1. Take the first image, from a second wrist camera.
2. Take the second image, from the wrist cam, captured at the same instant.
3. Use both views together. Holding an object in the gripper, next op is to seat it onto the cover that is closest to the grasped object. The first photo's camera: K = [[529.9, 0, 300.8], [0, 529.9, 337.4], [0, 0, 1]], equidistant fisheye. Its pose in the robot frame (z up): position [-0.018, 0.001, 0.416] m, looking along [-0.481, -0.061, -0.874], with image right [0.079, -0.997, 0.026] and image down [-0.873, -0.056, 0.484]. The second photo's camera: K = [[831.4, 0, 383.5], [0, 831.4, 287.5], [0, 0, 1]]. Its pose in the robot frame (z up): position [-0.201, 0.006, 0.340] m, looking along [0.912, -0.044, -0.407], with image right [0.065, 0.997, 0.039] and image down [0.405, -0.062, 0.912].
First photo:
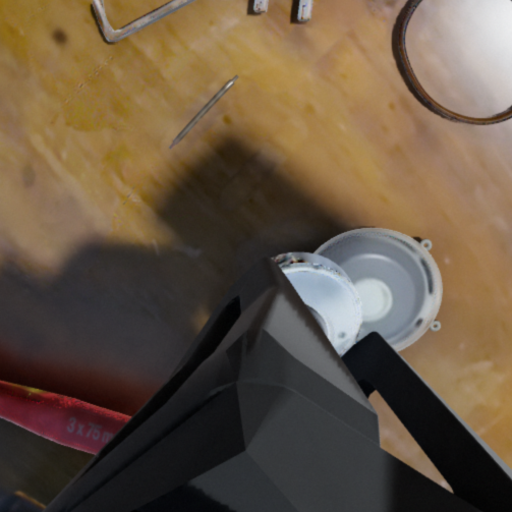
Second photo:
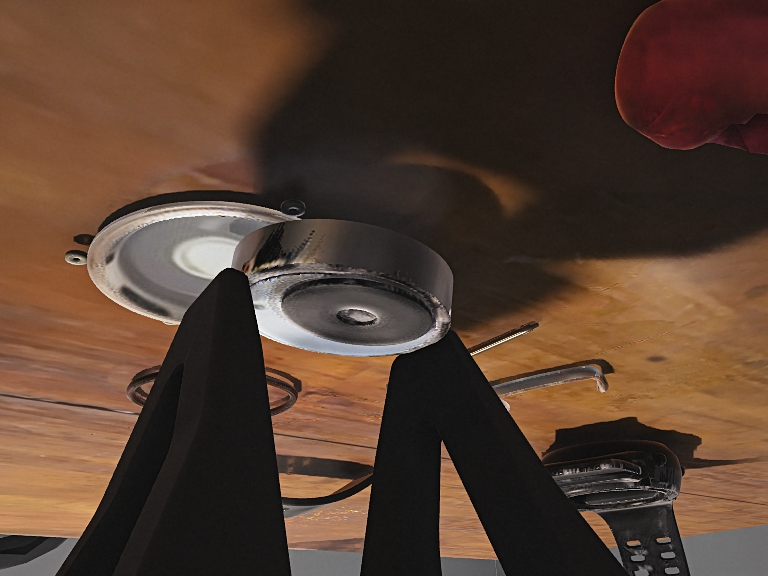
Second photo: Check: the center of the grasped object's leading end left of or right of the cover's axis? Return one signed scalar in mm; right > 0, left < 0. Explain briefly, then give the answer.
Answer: Leading end at [343, 274], cover at [219, 266]
Gap along the axis ≈ 3.9 mm
Pushed straight on, it lands at [342, 252]
Its miss has a component of 123.7 px right
Scale that way ≈ 6.19 px/mm
Offset = 123.7 / 6.19 = 20.0 mm
Final answer: 20.0
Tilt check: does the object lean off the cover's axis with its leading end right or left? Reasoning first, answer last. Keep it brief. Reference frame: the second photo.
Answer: Leading end at [343, 274]
10 mm back along its center line: [335, 332]
If it were straight, that would be at [344, 333]
The difference has a component of 8.8 px left
At about 6.48 px/mm, that's 8.8 / 6.48 = 1.4 mm
Its rear end leans asin(1.4 / 10) = 8° that way, so its leading end points right
Final answer: Right
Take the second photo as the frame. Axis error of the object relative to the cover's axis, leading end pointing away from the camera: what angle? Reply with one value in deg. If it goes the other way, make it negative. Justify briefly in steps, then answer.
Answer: If it were straight, the object would be seen about 65° from end-on
It's seen about 64° from end-on
Its rear end leans 65 - 64 = 1° toward the camera, so its leading end points away from the camera
Final answer: 1
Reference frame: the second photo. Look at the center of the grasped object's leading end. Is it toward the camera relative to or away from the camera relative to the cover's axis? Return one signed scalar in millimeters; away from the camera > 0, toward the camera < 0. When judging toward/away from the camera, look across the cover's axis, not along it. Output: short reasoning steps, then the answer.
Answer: The second photo: leading end at [343, 274], cover at [219, 266]
The first photo: leading end at [295, 310], cover at [367, 303]
Let g be the gap along the axis, d the offset away from the second photo's camera, and s the offset to the right in the second photo
s ≈ 20.0 mm
In the second photo it looks 0.4 mm out along the axis: 0.9 g + 0.43 d - 0.03 s = 0.4
In the first photo it looks -4.1 mm out along the axis: 0.45 g - 0.74 d - 0.51 s = -4.1
Solving: g = 3.9 mm, d = -5.9 mm
Final answer: -5.9
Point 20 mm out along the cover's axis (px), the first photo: [378, 336]
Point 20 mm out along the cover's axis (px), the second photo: [213, 382]
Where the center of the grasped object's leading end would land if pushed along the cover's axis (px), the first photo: [294, 304]
